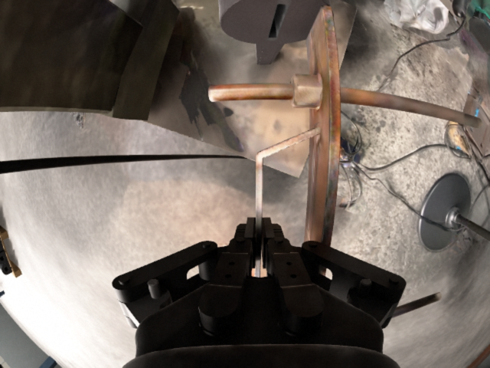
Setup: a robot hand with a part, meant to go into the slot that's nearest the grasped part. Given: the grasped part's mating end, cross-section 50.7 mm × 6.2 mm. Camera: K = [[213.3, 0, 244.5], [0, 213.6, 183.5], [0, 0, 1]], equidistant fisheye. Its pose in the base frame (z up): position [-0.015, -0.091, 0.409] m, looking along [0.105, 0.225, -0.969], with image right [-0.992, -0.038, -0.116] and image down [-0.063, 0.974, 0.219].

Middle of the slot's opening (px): (277, 23)
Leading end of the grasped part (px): (316, 24)
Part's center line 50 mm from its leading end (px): (322, 93)
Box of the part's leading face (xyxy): [305, 3, 331, 40]
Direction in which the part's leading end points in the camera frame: [-0.01, -0.98, -0.20]
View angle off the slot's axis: 60 degrees
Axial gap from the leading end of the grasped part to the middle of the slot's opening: 9.9 mm
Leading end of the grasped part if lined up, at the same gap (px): (278, 34)
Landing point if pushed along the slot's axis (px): (314, 12)
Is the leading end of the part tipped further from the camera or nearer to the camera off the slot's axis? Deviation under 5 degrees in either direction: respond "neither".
neither
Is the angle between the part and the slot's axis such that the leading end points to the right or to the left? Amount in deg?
Right, 3 degrees
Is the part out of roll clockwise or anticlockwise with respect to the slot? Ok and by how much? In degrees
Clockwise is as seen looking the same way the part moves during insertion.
Anticlockwise, 5 degrees
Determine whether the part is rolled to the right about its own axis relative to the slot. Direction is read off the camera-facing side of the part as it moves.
No
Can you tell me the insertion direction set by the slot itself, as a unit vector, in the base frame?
[0.11, -0.99, 0.00]
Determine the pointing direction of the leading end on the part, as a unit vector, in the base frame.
[0.05, -1.00, -0.02]
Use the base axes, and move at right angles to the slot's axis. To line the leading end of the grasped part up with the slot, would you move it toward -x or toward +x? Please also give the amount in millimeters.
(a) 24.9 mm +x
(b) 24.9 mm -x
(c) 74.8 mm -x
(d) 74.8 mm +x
a
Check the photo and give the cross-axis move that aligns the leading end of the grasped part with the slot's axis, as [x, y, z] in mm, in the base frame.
[24.9, 2.9, -14.8]
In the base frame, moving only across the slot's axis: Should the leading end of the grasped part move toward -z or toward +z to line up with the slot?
-z
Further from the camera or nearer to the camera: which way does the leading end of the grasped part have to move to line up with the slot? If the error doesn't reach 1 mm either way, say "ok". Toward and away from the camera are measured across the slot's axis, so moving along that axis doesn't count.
Further
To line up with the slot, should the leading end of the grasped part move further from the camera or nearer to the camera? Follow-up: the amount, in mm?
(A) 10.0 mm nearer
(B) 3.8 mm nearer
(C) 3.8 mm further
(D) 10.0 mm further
D
